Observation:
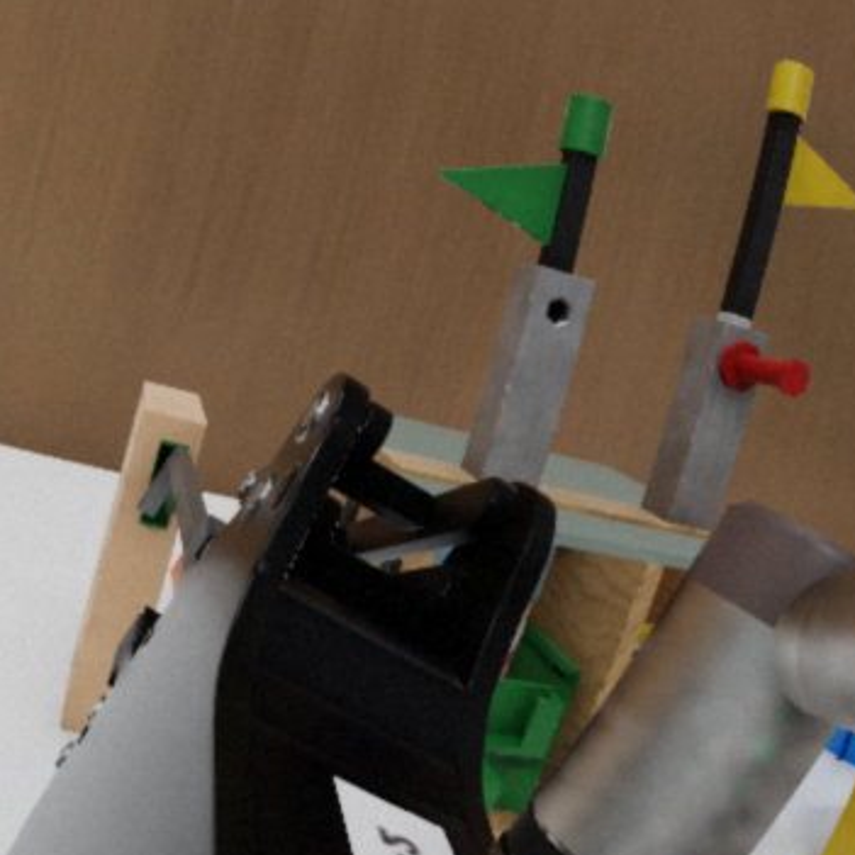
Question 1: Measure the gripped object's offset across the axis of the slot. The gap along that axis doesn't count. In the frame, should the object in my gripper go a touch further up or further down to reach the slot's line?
down
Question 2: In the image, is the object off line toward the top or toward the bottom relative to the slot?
Toward the top
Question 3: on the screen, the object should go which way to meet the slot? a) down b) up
a
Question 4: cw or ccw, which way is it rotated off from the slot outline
cw
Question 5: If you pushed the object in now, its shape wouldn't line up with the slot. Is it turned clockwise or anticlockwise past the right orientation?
It's turned clockwise past it.
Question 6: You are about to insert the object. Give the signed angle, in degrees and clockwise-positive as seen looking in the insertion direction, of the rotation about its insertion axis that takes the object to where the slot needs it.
-18.2°
